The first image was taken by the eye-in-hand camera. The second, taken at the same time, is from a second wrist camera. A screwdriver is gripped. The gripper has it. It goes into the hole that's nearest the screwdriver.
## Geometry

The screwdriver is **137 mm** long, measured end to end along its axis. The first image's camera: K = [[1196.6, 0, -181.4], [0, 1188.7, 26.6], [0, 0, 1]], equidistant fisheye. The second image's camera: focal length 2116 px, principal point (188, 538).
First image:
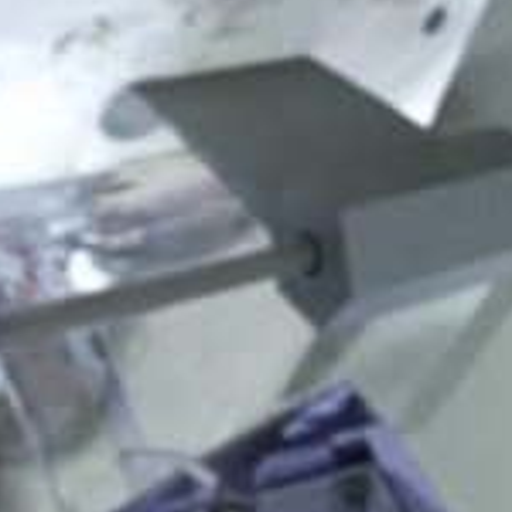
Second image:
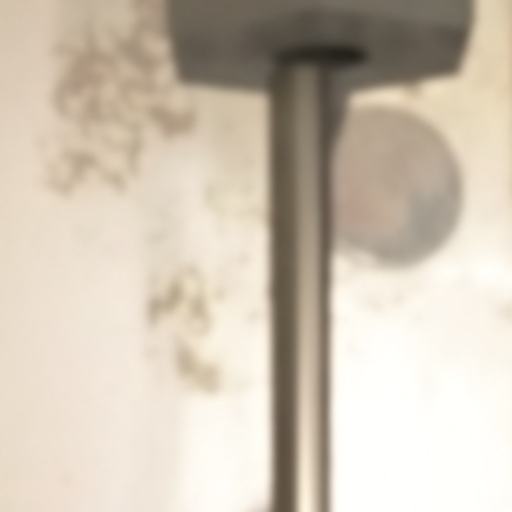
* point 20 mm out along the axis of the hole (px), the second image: (325, 329)
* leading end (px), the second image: (299, 71)
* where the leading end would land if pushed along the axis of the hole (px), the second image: (299, 52)
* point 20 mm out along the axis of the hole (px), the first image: (191, 280)
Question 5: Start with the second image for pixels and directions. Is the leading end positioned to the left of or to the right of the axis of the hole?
left
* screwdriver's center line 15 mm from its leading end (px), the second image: (302, 274)
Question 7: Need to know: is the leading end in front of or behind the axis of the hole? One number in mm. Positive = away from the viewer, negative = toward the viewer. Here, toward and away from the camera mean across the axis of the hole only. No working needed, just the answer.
-2
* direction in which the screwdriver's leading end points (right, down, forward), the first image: [0.96, -0.14, 0.23]
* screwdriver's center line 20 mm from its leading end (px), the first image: (193, 284)
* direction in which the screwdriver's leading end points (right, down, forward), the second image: [-0.01, -0.99, 0.10]
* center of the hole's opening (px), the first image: (307, 253)
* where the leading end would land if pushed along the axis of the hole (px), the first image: (315, 250)
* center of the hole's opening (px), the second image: (319, 58)
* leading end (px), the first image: (307, 252)
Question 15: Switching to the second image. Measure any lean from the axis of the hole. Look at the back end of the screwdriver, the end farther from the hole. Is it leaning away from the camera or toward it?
Toward it
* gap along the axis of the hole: 1 mm
